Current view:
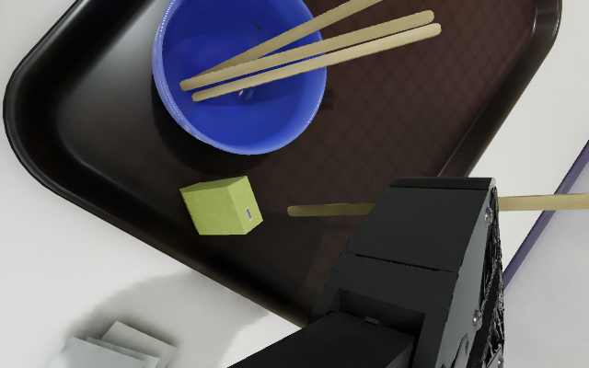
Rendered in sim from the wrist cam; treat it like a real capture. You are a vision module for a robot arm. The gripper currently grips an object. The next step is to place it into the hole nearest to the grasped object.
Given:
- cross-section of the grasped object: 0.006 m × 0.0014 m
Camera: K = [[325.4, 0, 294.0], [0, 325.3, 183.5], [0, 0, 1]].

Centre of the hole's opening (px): (249, 213)
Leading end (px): (288, 211)
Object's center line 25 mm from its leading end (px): (330, 209)
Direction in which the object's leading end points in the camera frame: [-0.86, 0.07, 0.50]
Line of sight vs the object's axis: 58.3 deg
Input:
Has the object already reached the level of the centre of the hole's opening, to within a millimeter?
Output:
No
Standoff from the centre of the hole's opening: 27.6 mm
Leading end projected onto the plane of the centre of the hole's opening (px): (251, 213)
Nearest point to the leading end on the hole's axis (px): (285, 211)
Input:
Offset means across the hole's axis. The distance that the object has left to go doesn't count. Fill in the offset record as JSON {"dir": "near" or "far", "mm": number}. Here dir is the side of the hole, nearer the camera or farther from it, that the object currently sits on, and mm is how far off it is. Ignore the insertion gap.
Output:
{"dir": "far", "mm": 1.8}
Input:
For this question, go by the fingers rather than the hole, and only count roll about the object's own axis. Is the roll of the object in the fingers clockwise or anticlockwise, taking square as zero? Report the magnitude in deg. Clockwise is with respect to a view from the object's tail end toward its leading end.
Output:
Can't tell exactly from this view: probably between 26.0 deg clockwise and 6.0 deg anticlockwise. A closer look or another angle would help.
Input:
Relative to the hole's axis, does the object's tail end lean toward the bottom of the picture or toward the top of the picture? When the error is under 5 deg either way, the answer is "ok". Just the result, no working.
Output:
ok
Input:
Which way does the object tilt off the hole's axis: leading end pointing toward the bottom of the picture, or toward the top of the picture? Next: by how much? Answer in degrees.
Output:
Up, 1.2 deg
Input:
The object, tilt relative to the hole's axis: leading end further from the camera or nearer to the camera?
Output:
Nearer
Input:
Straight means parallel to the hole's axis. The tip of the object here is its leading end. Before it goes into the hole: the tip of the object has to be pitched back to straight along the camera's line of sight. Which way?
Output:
Away from the lens
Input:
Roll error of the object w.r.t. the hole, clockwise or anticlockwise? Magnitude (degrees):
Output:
Hard to tell from this view: somewhere between 21.0 deg clockwise and 11.0 deg anticlockwise. I'd look again from closer, or from another side.
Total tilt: 6.6 deg
